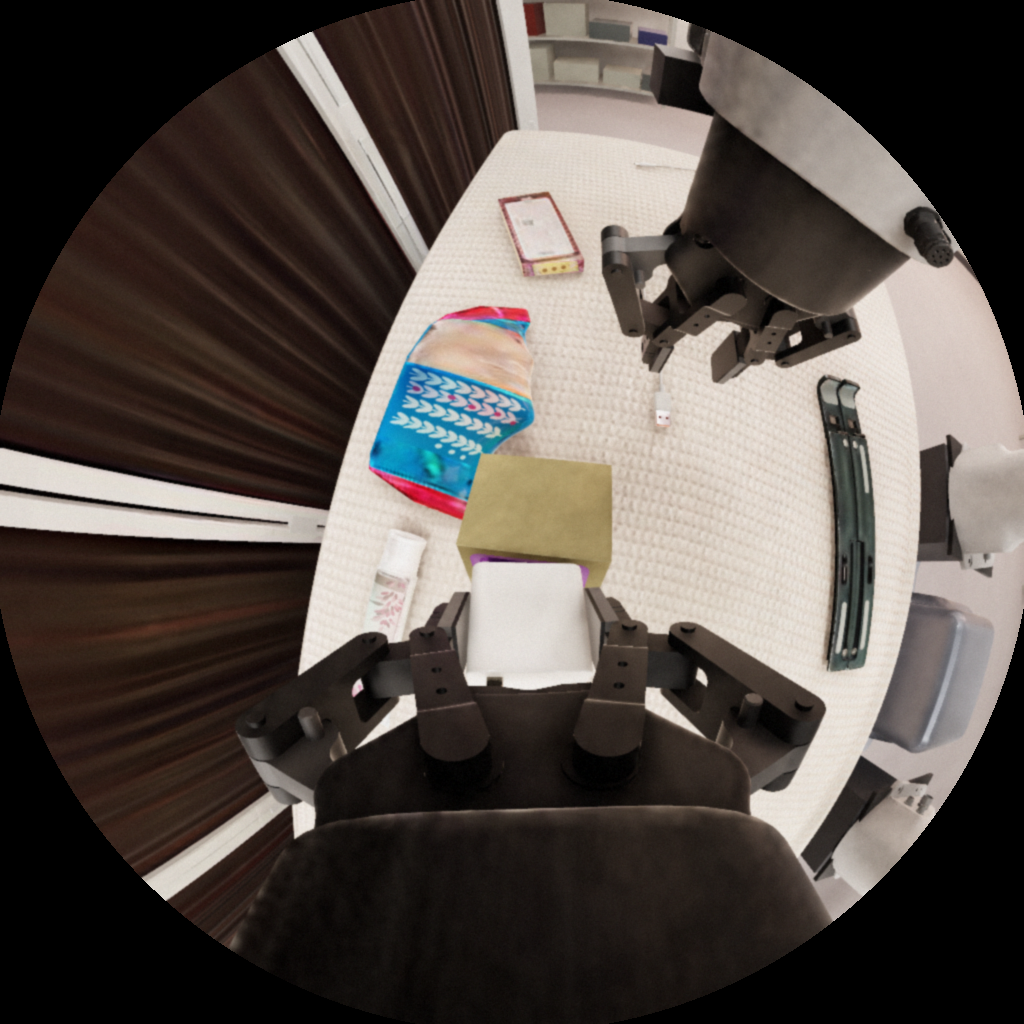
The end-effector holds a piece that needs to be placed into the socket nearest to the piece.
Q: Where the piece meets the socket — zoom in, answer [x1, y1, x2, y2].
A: [410, 500, 650, 740]
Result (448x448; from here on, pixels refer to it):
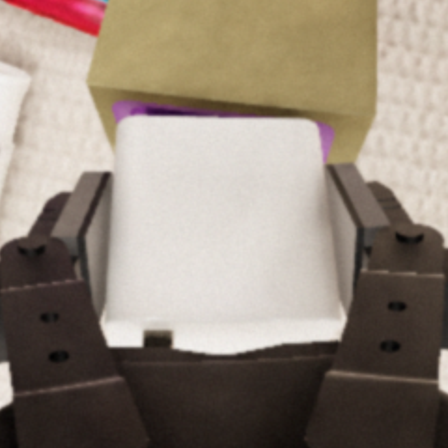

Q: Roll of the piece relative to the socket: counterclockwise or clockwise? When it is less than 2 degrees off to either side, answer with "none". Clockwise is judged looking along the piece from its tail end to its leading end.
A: clockwise

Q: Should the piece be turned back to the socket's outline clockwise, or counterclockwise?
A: counterclockwise

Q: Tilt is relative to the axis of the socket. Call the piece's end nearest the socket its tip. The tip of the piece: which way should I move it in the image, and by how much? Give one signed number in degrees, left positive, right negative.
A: -9°

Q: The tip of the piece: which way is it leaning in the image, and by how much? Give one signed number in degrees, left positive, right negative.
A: 9°

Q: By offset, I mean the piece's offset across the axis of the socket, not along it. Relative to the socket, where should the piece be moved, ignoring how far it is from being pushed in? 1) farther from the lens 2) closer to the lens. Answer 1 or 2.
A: 1

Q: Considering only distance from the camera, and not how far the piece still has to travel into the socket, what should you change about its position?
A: Move it farther from the camera

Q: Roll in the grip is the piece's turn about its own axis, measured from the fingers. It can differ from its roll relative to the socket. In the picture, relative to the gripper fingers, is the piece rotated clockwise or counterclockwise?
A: It's rotated clockwise.

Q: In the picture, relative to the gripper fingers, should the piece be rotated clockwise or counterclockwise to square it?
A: It should be rotated counterclockwise.

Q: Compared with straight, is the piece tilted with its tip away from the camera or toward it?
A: It's tilted with its tip away from the camera.

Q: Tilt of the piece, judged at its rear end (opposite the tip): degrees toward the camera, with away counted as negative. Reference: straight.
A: 9°

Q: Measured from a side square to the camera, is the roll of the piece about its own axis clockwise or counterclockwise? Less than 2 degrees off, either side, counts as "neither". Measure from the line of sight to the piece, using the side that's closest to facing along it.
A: clockwise

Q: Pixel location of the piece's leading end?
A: [216, 145]

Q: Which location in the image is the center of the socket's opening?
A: [222, 138]

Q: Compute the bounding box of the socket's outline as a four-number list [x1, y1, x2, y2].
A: [127, 104, 318, 166]

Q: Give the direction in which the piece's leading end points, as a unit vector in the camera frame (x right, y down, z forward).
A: [0.00, -0.74, 0.68]

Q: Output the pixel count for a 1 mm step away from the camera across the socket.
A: 1.5

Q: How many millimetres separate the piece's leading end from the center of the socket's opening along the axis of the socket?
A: 11 mm

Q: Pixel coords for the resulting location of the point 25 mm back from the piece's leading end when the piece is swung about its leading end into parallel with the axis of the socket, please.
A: [200, 242]

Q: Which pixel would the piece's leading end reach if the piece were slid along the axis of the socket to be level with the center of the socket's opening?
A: [221, 107]
